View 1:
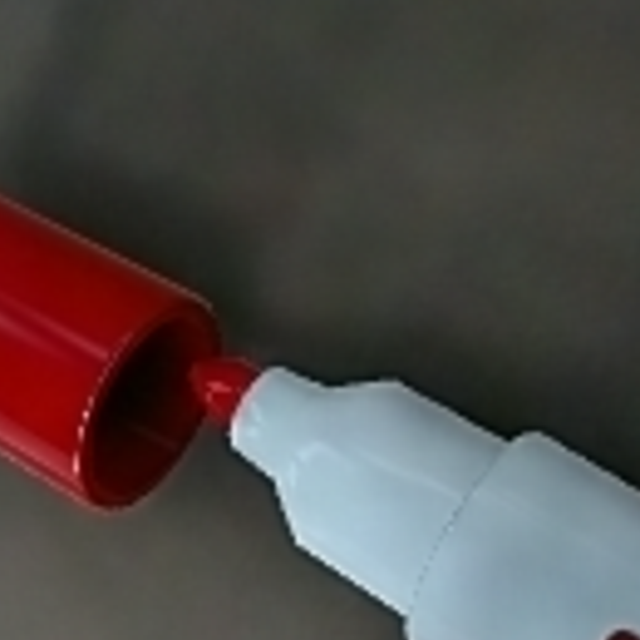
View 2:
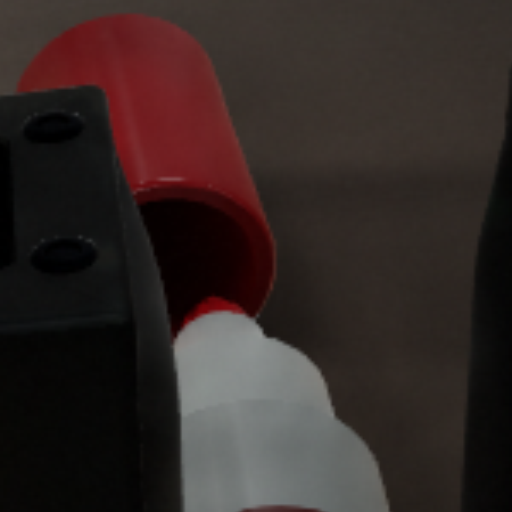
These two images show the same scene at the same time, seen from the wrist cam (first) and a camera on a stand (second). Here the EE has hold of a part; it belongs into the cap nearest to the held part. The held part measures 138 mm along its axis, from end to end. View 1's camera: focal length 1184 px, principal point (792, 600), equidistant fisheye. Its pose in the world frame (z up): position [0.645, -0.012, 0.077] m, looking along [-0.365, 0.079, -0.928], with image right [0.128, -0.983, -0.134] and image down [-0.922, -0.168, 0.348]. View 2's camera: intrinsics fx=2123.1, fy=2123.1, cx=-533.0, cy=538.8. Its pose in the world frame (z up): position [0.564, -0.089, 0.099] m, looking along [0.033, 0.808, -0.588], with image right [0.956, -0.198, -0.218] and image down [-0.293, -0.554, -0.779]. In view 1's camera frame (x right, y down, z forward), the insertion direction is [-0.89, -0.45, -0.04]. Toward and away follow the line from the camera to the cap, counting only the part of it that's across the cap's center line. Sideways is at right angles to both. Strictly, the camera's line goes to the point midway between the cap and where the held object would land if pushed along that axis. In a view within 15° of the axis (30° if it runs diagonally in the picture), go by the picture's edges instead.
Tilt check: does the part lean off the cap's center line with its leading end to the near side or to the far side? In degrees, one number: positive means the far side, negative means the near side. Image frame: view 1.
-1.0

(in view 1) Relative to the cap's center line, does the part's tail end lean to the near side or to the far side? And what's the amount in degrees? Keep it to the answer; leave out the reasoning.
far side, 1.0°

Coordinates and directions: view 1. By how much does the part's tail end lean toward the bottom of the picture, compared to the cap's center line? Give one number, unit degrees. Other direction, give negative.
+3.6

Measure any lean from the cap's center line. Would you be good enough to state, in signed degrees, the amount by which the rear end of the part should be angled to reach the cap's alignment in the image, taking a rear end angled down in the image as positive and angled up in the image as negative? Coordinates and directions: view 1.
-3.6°
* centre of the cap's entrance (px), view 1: (153, 407)
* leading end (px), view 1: (196, 368)
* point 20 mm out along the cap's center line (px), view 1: (381, 530)
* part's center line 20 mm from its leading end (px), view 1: (420, 508)
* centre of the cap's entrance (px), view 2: (160, 279)
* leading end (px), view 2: (211, 305)
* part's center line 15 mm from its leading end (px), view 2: (231, 420)
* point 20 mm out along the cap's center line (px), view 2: (202, 434)
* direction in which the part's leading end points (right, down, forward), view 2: [0.18, -0.61, 0.77]
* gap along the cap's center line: 1.7 mm
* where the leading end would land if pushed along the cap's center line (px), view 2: (207, 293)
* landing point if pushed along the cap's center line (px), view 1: (178, 359)
